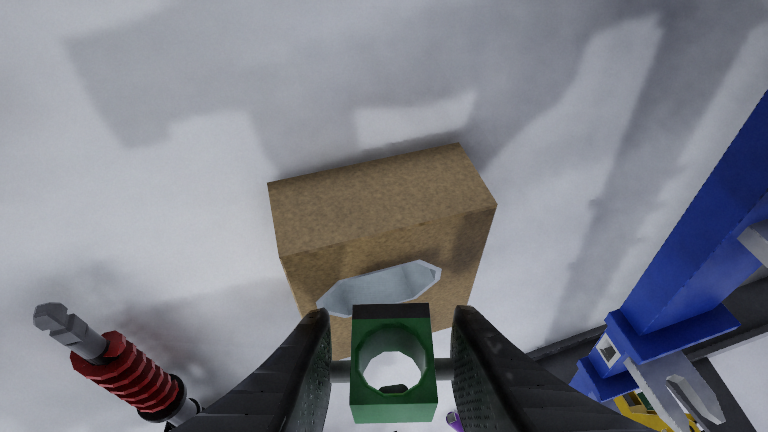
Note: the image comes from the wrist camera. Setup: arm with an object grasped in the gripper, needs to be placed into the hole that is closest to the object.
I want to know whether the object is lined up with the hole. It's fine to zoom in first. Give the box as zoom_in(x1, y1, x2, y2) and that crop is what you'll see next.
zoom_in(260, 190, 490, 420)
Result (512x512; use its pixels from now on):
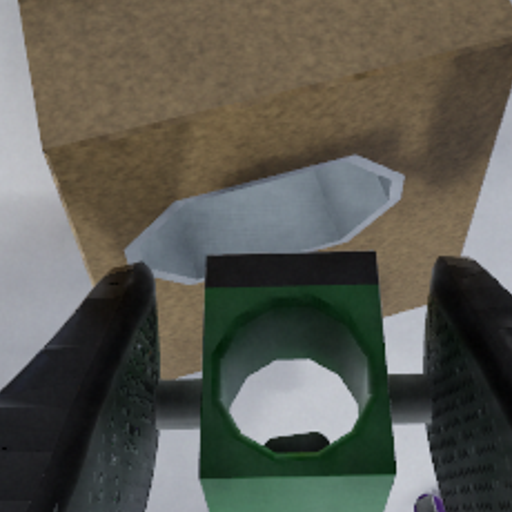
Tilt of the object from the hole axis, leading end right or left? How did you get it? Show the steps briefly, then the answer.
Leading end at [290, 283]
20 mm back along its center line: [295, 435]
If it were straight, that would be at [338, 427]
The difference has a component of 43.3 px left
At about 8.11 px/mm, that's 43.3 / 8.11 = 5.3 mm
Its rear end leans asin(5.3 / 20) = 15° that way, so its leading end points right
So: right
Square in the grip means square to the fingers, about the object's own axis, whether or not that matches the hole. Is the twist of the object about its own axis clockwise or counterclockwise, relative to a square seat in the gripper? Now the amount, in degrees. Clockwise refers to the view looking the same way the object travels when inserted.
1° counterclockwise
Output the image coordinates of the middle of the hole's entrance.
[268, 223]
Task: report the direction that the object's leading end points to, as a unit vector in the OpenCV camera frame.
[-0.02, -0.78, 0.62]
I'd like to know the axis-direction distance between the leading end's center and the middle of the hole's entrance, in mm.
10.0
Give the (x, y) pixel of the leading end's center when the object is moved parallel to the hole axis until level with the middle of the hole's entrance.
[270, 221]
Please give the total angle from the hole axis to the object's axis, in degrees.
16
